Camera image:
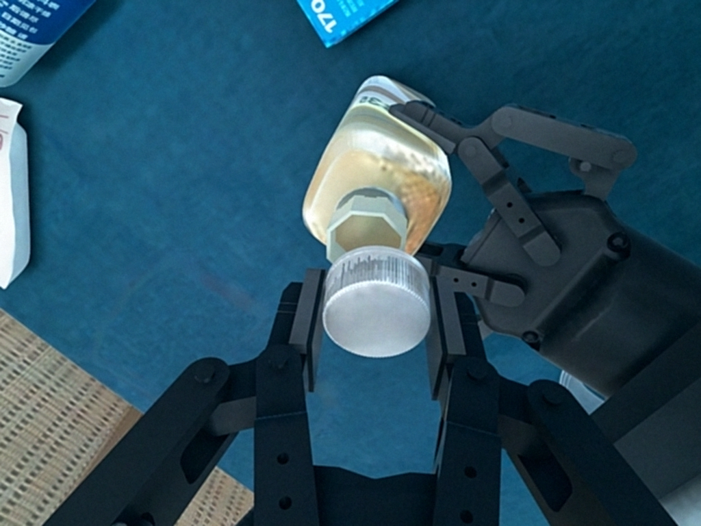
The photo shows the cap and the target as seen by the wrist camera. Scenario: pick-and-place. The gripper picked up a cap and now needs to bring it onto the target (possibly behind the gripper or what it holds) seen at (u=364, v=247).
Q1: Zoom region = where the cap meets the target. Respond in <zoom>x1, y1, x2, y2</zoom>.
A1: <zoom>280, 150, 500, 370</zoom>
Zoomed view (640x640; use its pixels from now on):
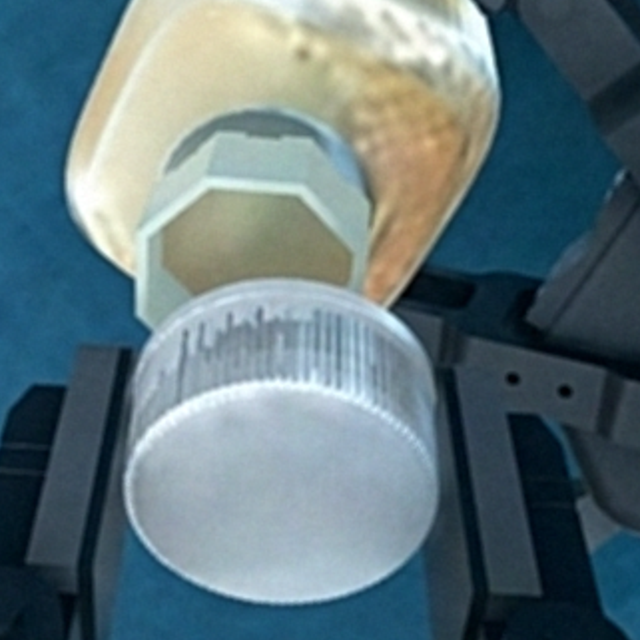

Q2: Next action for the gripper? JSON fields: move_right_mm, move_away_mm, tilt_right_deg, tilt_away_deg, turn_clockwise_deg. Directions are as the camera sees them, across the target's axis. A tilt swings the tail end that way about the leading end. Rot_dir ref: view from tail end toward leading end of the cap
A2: {"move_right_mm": -6.7, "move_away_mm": -8.1, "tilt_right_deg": -4, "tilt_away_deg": -6, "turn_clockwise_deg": 0}
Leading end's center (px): x=282, y=399
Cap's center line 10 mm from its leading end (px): x=280, y=456
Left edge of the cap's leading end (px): x=132, y=380
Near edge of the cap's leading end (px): x=306, y=278
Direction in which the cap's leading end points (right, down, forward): [0.07, -0.62, 0.78]
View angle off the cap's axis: 41°
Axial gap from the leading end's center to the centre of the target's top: 12 mm
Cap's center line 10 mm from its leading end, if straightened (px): x=276, y=448
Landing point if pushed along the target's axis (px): x=290, y=347
